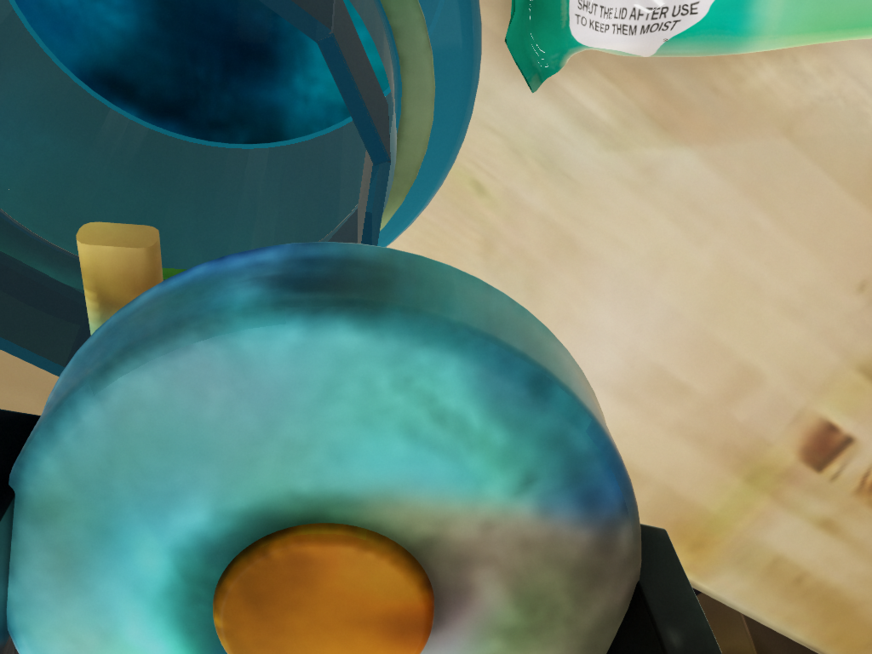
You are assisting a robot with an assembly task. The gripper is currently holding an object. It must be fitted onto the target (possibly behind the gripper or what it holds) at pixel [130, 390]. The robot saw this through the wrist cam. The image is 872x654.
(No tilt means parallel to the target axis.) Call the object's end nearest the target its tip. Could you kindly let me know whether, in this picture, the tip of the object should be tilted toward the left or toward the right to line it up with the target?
The tip should be tilted toward the left.
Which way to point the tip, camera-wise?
Toward the camera.
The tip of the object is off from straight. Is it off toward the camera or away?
away
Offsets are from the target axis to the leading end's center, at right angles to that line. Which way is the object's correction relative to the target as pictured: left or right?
Left
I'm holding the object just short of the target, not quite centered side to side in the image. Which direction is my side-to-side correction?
Leftward.
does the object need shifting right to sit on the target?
no
